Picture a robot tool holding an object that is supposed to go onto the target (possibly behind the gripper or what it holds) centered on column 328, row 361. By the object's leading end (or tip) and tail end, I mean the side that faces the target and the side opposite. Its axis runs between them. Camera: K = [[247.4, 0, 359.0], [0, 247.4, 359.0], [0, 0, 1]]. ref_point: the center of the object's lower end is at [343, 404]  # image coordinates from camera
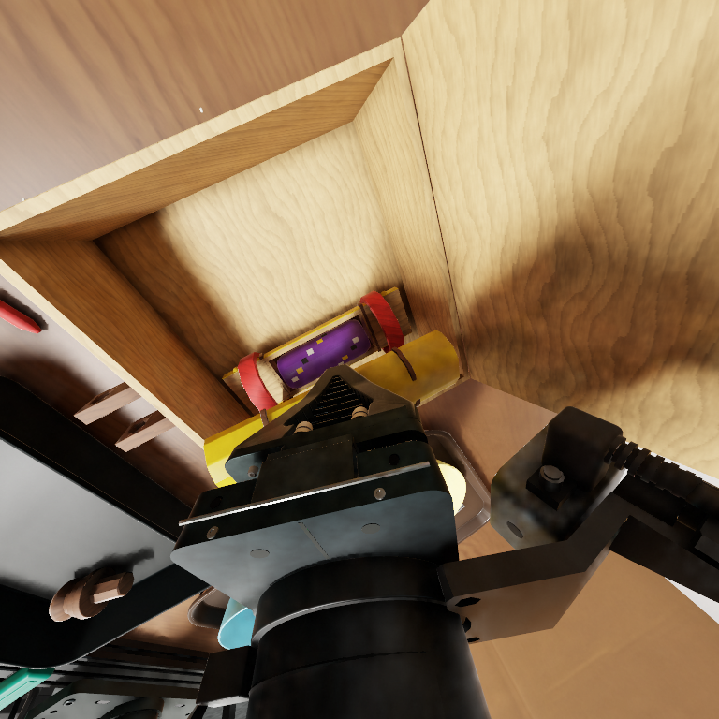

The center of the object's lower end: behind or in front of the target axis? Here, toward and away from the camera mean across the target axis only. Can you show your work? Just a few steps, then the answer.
Leading end at [343, 404], target at [328, 361]
Gap along the axis ≈ 40.1 mm
Pushed straight on, it lands at [331, 374]
Its miss has a component of 13.3 px away from the viewer
Scale that way ≈ 1.14 px/mm
Offset = 13.3 / 1.14 = 11.7 mm
Answer: Behind
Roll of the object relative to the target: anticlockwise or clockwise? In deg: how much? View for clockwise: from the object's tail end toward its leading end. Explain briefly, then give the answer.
Across its leading end, its midline runs from [225, 463] to [438, 355]
Matched to the target, that would run from [234, 471] to [437, 345]
So it's rolled about 7° clockwise
Answer: 7° clockwise
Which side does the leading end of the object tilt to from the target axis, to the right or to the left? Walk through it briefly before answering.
Leading end at [343, 404]
10 mm back along its center line: [348, 413]
If it were straight, that would be at [346, 413]
The difference has a component of 1.7 px to the right
At about 1.67 px/mm, that's 1.7 / 1.67 = 1.0 mm
Its tail end leans asin(1.0 / 10) = 6° that way, so its leading end points to the left
Answer: Left
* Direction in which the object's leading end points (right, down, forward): [-0.39, -0.40, 0.83]
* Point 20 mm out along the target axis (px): [333, 373]
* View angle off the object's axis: 39°
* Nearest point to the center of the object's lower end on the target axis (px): [339, 388]
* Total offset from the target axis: 11.8 mm
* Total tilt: 6°
